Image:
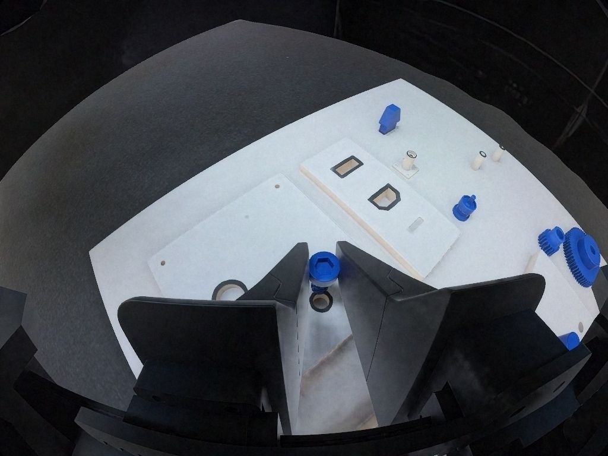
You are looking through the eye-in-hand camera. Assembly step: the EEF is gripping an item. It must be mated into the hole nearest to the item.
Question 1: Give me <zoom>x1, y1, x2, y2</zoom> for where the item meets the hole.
<zoom>270, 250, 370, 350</zoom>
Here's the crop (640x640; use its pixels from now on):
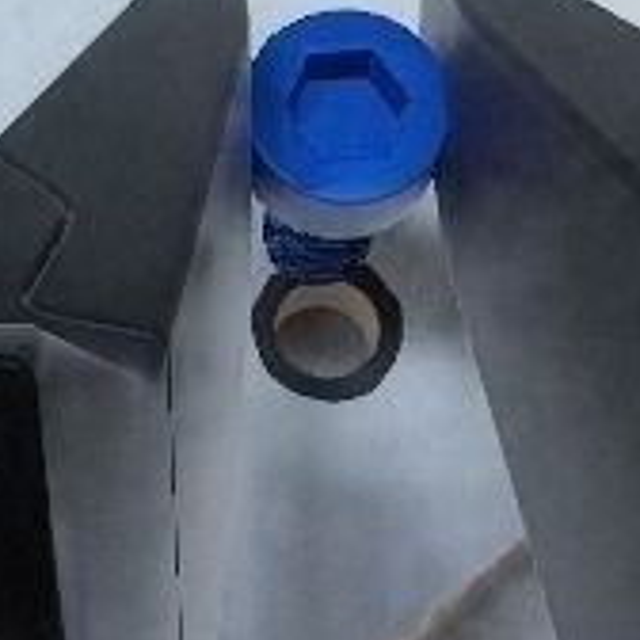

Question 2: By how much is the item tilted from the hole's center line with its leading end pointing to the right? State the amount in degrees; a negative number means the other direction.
0

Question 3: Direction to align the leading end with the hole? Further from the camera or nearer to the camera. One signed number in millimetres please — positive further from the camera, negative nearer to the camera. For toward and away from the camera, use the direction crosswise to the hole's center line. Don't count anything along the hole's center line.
-3.1

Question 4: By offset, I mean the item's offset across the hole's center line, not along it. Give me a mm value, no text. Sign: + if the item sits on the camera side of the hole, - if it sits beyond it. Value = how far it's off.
-3.1

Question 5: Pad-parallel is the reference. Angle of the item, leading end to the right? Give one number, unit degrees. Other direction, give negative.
0

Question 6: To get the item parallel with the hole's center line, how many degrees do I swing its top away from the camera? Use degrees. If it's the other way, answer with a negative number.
1

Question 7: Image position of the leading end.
[316, 234]

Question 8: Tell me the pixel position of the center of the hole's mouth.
[327, 327]

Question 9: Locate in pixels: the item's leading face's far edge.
[329, 184]

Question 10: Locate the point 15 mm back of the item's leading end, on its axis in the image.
[329, 171]

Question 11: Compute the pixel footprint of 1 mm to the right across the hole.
12.0

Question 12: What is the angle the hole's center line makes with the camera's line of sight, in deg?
15

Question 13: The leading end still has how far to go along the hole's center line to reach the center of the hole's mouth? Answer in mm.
Unclear when looking along the axis: about 5 to 20 mm. A side view would help.

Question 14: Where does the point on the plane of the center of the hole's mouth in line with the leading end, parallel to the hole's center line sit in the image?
[305, 284]

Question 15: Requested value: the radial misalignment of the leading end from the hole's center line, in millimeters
4.2
